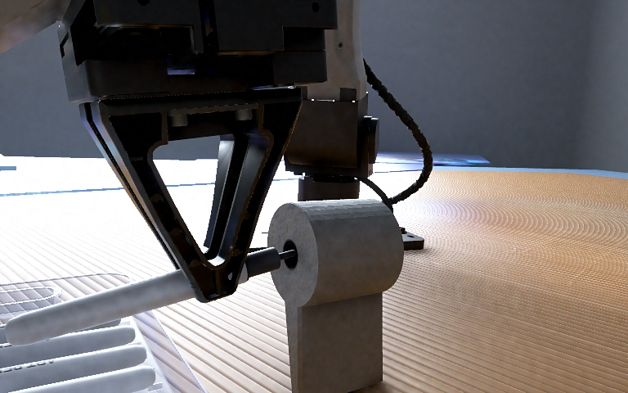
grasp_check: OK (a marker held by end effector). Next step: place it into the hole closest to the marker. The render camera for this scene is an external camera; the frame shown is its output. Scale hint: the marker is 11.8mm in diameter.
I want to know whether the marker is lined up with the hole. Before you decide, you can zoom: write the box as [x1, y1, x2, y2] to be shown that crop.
[220, 200, 320, 300]
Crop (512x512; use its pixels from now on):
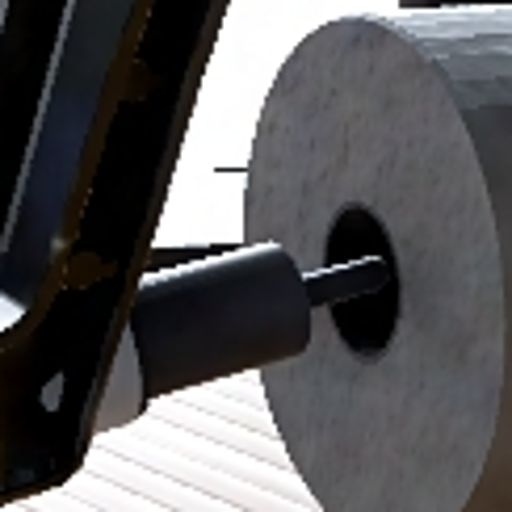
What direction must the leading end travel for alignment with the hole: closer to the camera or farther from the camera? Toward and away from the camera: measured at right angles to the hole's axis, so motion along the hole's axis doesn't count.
farther
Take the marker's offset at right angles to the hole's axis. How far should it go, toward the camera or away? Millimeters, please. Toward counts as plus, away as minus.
-5.7 mm
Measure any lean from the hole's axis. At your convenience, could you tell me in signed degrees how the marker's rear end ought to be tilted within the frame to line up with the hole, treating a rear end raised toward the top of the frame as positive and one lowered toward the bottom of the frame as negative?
+8.3°
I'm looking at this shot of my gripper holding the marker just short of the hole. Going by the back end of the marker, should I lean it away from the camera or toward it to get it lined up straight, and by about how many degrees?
Toward the camera, 3.1°
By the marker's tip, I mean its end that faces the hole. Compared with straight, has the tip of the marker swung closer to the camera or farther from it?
closer
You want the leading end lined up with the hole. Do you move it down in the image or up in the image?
down
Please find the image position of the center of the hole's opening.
(360, 281)
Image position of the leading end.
(387, 269)
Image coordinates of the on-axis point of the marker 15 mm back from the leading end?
(220, 317)
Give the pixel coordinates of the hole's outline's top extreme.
(352, 207)
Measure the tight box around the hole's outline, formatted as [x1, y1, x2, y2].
[324, 206, 398, 356]
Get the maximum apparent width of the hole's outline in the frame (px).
150
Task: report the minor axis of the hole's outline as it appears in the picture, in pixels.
72
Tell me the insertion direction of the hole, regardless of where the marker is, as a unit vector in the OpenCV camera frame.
[0.84, -0.03, 0.54]
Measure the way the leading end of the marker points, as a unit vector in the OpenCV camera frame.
[0.84, -0.19, 0.50]
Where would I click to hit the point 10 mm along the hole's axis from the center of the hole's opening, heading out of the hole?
(253, 294)
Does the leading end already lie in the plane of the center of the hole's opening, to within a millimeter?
yes
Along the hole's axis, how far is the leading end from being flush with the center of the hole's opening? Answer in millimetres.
0.6 mm
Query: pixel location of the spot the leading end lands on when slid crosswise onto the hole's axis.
(355, 282)
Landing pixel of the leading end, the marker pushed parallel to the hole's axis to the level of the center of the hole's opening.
(393, 269)
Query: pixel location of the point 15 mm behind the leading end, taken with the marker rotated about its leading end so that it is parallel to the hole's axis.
(220, 289)
